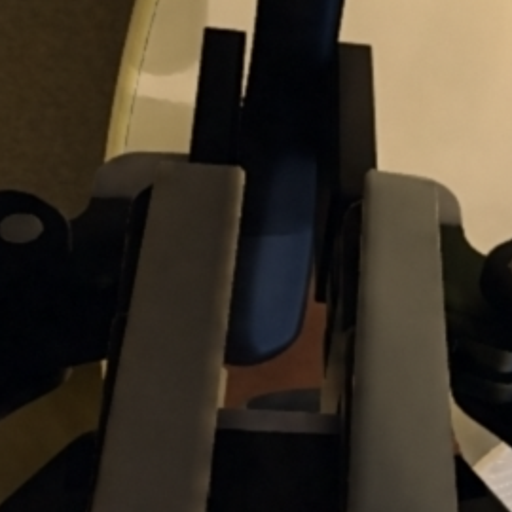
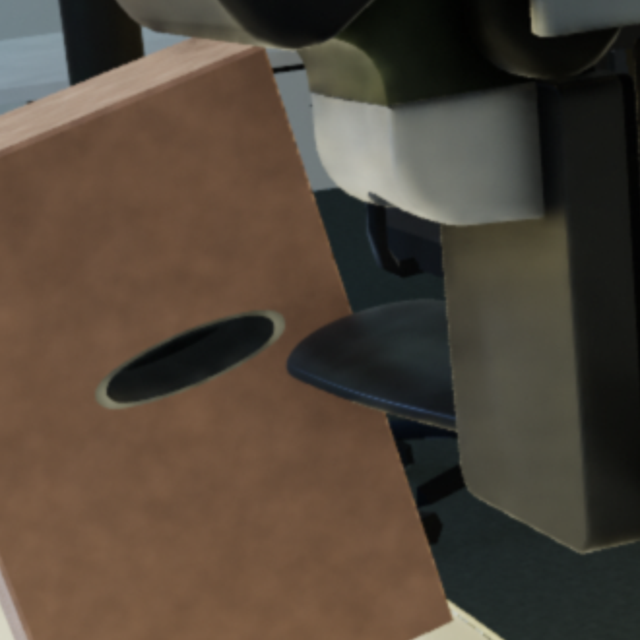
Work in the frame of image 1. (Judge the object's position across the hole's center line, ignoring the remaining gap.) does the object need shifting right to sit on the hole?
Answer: yes

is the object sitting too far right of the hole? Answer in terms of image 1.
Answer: no

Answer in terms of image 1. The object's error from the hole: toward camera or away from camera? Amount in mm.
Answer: Toward camera, 6.9 mm.

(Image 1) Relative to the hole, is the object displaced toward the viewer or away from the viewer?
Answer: Toward the viewer

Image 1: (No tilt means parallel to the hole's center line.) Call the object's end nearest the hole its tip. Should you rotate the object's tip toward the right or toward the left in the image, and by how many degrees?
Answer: Toward the left, 2°

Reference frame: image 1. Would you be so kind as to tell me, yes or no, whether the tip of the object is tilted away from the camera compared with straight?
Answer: Yes

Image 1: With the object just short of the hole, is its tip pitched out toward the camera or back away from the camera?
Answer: Back away from the camera

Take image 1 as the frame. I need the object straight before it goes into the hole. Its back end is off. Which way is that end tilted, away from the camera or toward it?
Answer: Toward the camera.
